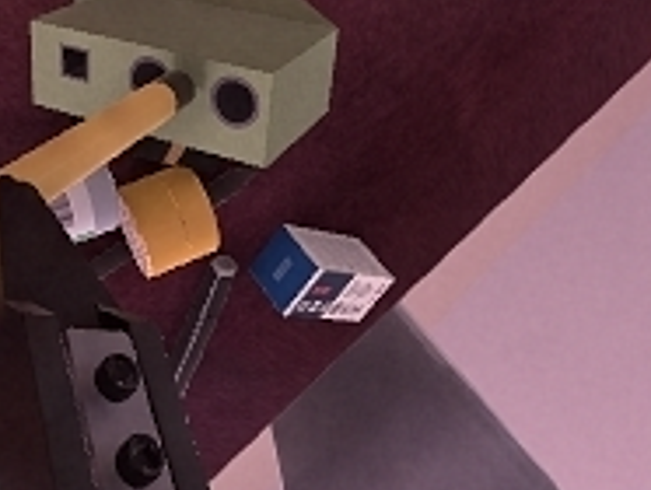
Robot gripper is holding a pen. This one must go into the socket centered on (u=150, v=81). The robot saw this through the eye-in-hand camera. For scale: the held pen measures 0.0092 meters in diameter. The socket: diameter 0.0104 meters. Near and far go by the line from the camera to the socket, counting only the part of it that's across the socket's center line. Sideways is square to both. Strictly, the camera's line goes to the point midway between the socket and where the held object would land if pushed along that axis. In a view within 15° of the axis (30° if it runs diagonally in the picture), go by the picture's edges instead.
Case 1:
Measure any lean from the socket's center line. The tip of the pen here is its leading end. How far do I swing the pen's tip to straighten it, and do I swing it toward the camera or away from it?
6°, toward the camera

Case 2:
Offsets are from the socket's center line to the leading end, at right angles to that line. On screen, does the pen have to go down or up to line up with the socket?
Up

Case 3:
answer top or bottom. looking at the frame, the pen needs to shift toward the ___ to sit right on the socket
top

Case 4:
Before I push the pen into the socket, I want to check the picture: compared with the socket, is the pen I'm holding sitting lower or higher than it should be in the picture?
lower

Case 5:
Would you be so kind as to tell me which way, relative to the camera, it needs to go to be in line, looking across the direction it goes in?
Away from the camera

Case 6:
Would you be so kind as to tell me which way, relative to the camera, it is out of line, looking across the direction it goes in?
Toward the camera

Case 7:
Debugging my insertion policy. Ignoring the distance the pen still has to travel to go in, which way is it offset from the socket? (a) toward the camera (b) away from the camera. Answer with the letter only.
a
